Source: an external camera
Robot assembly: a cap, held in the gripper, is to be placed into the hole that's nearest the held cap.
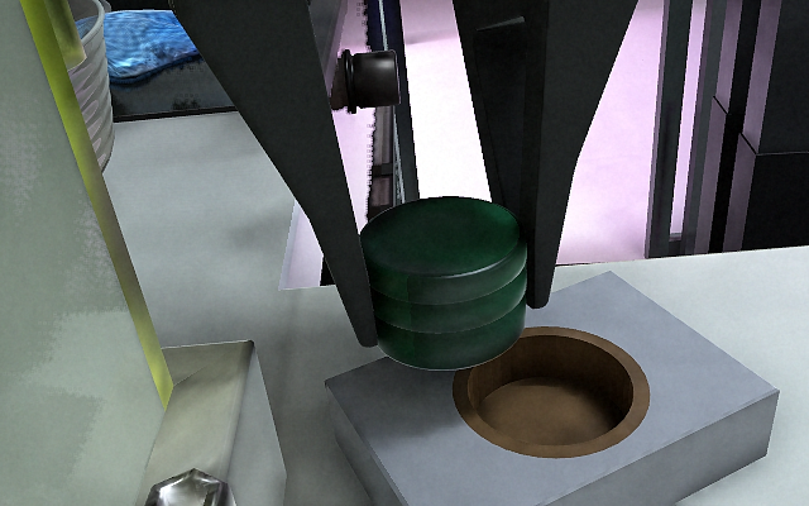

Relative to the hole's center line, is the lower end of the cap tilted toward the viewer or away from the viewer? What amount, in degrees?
toward, 1 degree

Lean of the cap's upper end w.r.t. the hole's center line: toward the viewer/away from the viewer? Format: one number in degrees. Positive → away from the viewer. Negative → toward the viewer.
1

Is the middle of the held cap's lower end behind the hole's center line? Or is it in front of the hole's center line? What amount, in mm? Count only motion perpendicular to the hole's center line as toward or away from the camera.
behind, 5.6 mm

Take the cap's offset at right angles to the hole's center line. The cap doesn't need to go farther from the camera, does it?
No, it doesn't.

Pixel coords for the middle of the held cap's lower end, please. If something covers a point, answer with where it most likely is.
[446, 321]

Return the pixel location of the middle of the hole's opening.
[549, 385]

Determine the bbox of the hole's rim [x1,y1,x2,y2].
[467, 335, 633, 445]

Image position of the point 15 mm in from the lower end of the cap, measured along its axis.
[442, 263]

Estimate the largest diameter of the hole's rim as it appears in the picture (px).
166 px

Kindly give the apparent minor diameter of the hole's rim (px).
110 px

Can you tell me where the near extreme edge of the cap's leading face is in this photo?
[444, 372]

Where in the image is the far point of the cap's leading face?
[448, 277]

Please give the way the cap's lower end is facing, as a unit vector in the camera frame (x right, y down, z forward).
[0.09, 0.85, 0.52]

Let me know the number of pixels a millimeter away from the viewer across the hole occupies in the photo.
3.1

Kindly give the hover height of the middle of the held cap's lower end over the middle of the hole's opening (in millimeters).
14.3 mm

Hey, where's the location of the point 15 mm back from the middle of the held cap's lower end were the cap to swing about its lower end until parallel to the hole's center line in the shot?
[442, 263]

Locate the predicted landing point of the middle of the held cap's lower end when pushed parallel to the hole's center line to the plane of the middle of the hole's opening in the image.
[450, 371]

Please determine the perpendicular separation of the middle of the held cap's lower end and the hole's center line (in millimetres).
22.4 mm
